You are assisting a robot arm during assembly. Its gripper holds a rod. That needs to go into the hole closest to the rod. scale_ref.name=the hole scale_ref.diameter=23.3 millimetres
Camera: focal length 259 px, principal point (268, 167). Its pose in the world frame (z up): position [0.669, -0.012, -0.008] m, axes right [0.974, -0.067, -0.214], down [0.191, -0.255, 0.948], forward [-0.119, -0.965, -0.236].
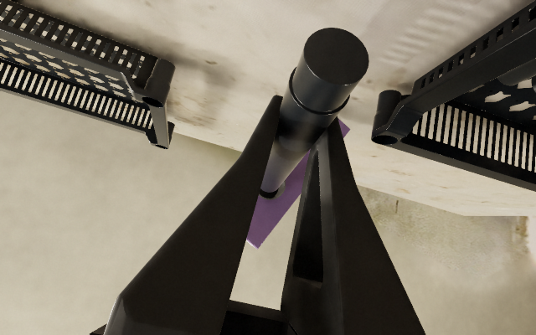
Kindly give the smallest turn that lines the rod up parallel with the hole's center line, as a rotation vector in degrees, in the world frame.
[2, -1, -7]
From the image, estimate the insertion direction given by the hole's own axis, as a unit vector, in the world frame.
[-0.29, -0.96, 0.00]
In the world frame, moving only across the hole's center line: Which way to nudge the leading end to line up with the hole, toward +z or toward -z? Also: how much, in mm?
0 mm
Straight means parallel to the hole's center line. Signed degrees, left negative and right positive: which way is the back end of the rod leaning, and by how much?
-6°
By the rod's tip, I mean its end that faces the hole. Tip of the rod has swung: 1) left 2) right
2
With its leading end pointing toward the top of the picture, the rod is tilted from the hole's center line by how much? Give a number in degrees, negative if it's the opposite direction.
-4
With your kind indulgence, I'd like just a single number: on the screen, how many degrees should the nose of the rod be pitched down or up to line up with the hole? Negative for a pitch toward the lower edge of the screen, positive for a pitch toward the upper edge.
+4°
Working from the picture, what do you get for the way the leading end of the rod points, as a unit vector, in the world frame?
[-0.17, -0.98, 0.04]
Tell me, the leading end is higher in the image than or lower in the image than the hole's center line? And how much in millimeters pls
higher, 1 mm
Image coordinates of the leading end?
(269, 180)
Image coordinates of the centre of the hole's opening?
(269, 183)
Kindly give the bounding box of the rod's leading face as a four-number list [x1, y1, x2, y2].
[257, 169, 280, 192]
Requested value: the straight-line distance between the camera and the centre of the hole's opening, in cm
19.7 cm
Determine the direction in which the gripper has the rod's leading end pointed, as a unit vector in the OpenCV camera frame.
[-0.11, 0.26, 0.96]
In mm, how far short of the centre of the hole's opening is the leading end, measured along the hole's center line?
Hard to tell from nearly end-on: about 0 to 13 mm. A side view would settle it.
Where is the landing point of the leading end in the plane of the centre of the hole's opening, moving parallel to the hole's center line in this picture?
(267, 181)
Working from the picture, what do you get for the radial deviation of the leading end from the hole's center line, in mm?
2 mm
